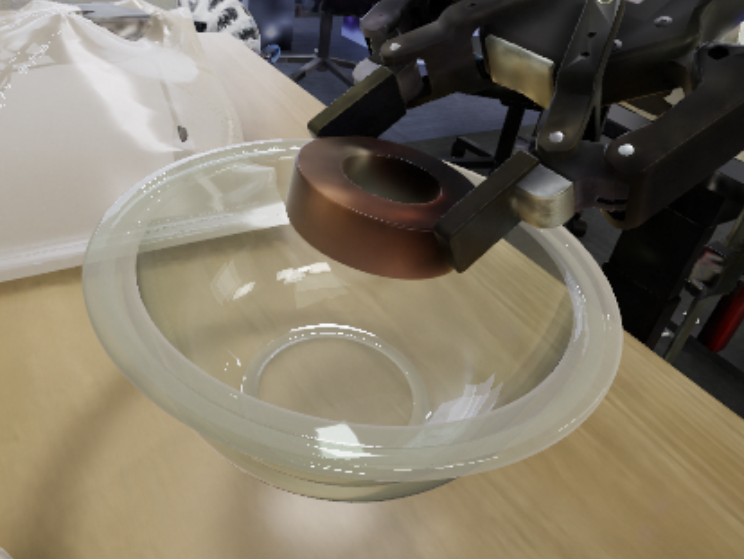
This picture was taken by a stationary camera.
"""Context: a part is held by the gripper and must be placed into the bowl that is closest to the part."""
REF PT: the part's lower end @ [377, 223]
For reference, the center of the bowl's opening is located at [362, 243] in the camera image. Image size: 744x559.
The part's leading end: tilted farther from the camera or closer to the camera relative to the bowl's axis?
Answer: closer

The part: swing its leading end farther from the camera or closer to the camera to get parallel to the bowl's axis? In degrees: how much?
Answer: farther, 2.5 deg

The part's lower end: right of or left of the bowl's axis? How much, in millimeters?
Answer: right, 4 mm

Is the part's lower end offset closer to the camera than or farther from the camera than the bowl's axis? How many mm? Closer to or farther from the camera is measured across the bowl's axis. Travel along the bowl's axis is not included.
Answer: farther, 5 mm

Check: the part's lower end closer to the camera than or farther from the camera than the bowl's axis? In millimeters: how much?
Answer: farther, 5 mm

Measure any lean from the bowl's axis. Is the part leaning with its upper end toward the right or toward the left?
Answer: Its upper end is leaning toward the right.

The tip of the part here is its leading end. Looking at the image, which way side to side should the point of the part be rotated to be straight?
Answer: Right

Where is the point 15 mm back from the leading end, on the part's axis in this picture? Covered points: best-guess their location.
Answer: [388, 186]

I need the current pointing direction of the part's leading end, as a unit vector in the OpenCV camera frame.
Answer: [-0.24, 0.83, 0.49]

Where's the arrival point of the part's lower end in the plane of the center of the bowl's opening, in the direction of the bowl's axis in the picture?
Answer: [374, 237]
